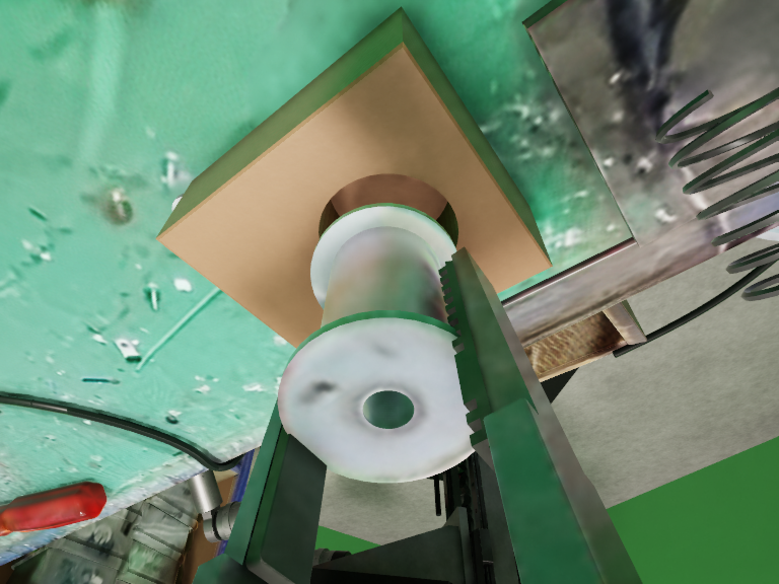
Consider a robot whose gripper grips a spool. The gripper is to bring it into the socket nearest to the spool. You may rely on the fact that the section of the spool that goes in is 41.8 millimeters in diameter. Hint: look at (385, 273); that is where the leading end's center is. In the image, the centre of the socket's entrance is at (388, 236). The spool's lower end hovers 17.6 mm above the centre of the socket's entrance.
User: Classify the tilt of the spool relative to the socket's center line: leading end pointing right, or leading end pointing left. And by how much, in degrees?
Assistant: 0.6 deg left
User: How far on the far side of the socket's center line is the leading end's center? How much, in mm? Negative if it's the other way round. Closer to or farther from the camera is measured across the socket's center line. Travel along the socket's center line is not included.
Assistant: 0
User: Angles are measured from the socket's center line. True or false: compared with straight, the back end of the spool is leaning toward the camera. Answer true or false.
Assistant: true
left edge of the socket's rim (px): (318, 235)
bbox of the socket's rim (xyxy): [318, 173, 458, 289]
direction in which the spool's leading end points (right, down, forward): [-0.01, -0.49, 0.87]
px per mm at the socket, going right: 3.2
